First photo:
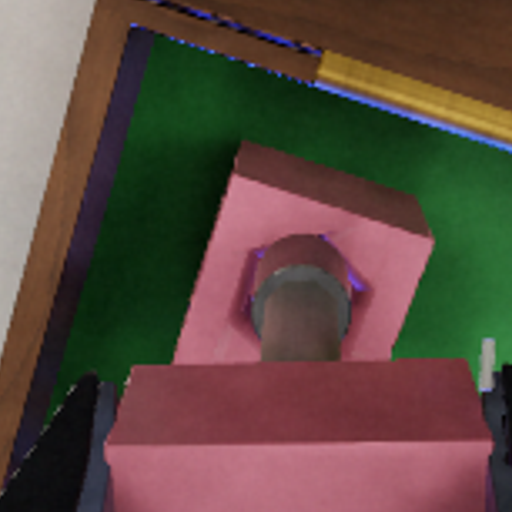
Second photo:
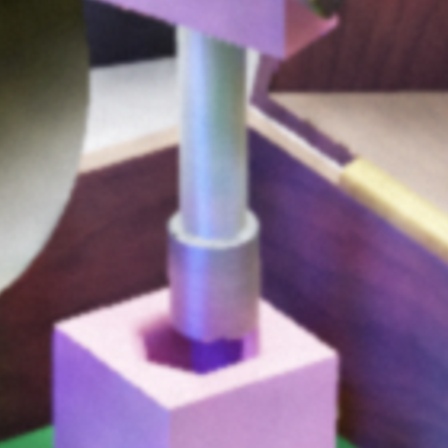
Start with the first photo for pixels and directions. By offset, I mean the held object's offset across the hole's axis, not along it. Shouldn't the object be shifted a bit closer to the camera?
No

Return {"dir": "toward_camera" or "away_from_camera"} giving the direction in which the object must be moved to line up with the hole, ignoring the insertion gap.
{"dir": "away_from_camera"}

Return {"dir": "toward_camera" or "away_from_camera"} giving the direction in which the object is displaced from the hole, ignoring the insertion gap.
{"dir": "toward_camera"}

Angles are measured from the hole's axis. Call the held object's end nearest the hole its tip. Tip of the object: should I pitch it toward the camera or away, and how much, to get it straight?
Away, 2°

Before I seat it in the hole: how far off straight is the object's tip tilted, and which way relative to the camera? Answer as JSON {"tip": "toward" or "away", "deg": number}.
{"tip": "toward", "deg": 2}

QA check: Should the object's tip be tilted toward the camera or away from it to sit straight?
The tip should be tilted 2° away from the camera.
